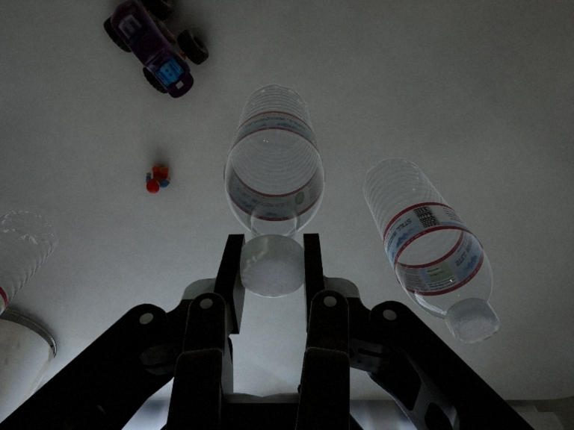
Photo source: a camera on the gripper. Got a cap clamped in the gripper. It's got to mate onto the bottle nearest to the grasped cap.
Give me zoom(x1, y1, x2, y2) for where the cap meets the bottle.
zoom(220, 160, 340, 280)
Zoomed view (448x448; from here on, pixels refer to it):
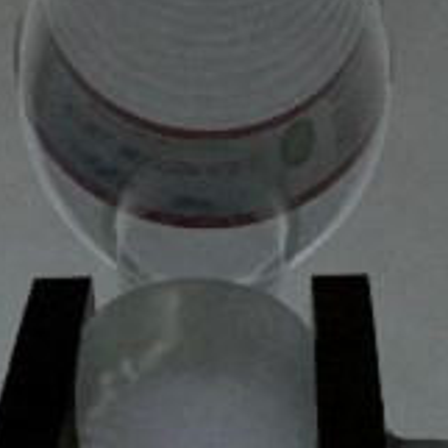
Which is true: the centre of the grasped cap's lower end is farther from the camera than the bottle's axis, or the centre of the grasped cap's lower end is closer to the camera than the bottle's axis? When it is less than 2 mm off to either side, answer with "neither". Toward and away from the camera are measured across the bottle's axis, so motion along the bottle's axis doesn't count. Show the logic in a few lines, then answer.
Leading end at (197, 364), bottle at (199, 270)
Gap along the axis ≈ 22.8 mm
Pushed straight on, it lands at (202, 254)
Its miss has a component of 16.2 px closer to the camera
Scale that way ≈ 6.27 px/mm
Offset = 16.2 / 6.27 = 2.6 mm
So: closer
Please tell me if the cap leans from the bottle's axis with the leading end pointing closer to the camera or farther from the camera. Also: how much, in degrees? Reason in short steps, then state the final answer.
If it were straight, the cap would be seen about 39° from end-on
It's seen about 47° from end-on
Its tail end leans 47 - 39 = 8° farther from the camera, so its leading end points closer to the camera
So: closer, 8 degrees
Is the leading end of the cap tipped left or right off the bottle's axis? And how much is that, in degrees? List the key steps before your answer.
Leading end at (197, 364)
10 mm back along its center line: (195, 431)
If it were straight, that would be at (195, 422)
The difference has a component of 0.4 px left
At about 9.12 px/mm, that's 0.4 / 9.12 = 0.0 mm
Its tail end leans asin(0.0 / 10) = 0° that way
So: 0 degrees
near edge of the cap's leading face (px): (201, 274)
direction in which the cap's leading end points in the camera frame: [0.00, -0.64, 0.77]
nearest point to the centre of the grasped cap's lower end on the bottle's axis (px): (195, 381)
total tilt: 7 degrees
